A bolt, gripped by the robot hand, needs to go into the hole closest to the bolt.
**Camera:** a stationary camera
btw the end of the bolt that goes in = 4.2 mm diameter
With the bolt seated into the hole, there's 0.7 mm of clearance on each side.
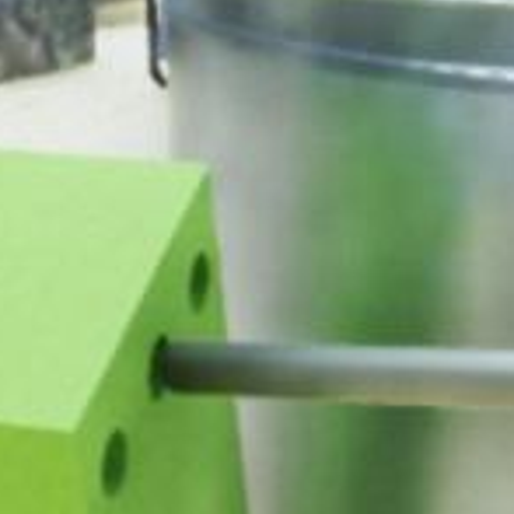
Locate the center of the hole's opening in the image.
[159, 368]
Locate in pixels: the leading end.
[166, 367]
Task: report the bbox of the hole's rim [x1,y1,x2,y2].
[148, 333, 170, 402]
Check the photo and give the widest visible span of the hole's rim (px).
69 px
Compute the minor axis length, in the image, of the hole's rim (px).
21 px
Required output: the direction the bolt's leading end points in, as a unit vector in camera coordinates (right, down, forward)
[-0.87, 0.01, 0.49]
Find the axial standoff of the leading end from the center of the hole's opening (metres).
0.001 m
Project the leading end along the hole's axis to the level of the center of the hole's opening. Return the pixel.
[158, 366]
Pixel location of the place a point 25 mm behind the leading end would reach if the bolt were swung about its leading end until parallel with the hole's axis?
[477, 401]
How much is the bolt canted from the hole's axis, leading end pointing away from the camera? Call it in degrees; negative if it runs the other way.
13
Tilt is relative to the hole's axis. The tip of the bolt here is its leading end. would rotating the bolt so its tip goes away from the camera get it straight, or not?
no
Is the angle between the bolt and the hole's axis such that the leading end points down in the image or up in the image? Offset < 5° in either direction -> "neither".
neither
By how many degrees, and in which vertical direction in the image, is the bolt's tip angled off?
4° down
